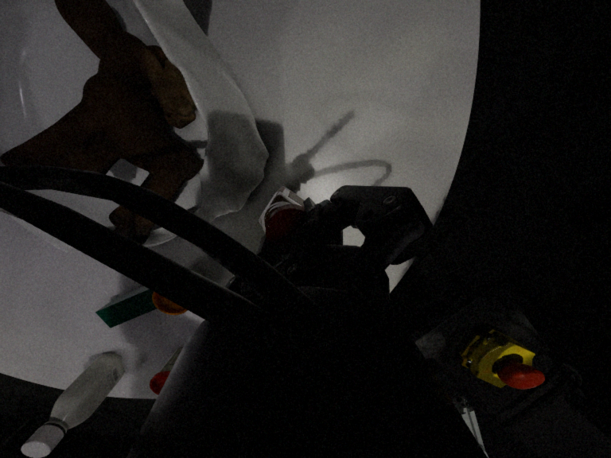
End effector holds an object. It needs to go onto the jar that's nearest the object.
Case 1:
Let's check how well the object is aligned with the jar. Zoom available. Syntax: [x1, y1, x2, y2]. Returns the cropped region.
[230, 160, 350, 280]
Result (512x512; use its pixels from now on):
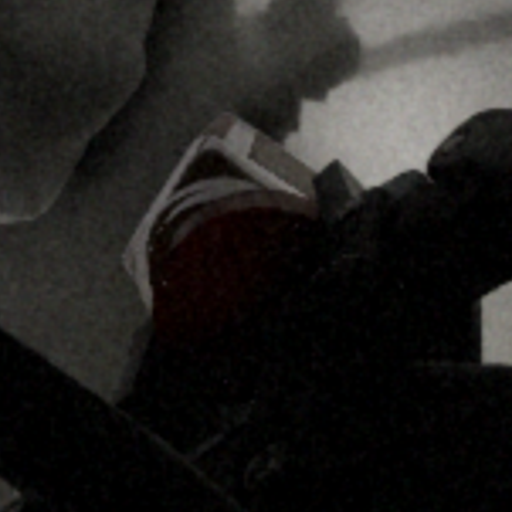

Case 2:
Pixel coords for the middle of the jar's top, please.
[220, 272]

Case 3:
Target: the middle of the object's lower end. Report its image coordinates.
[262, 288]

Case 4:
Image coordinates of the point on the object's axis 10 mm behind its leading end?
[262, 306]

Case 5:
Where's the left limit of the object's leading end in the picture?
[158, 272]

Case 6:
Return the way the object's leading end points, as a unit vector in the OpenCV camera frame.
[-0.05, -0.38, 0.92]

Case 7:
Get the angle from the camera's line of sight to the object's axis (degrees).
22

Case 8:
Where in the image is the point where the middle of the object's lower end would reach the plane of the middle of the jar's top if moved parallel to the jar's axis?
[263, 275]

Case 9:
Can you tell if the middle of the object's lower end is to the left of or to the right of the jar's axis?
right

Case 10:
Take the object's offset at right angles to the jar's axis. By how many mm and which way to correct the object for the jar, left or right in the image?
9.9 mm left
